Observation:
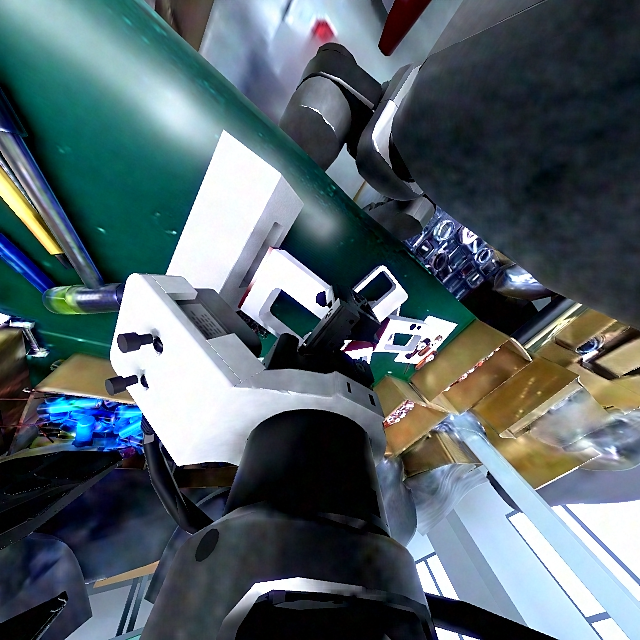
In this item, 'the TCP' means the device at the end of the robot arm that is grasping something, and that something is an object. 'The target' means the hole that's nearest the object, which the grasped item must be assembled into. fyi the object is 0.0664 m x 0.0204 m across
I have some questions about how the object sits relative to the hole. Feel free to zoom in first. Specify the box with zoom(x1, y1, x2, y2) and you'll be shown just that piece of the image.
zoom(150, 140, 360, 350)
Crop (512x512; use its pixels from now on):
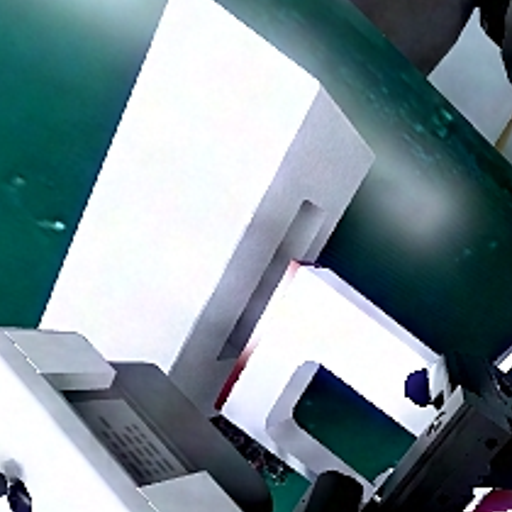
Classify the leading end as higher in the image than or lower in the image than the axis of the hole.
lower
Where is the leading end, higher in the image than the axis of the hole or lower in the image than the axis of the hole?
lower
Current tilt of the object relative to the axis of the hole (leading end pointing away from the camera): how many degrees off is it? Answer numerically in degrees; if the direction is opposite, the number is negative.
1
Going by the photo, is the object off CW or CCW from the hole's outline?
It's off 5° CCW.
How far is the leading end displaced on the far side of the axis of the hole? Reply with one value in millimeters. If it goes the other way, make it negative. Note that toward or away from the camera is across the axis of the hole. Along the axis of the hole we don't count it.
-3
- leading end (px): [264, 336]
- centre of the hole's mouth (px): [271, 287]
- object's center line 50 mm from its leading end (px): [367, 418]
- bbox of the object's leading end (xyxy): [213, 259, 317, 406]
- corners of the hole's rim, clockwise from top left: [304, 198], [328, 213], [245, 356], [214, 361]
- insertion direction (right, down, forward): [-0.79, -0.61, 0.00]
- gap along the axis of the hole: 10 mm
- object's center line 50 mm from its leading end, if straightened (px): [369, 416]
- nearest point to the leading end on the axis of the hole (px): [293, 303]
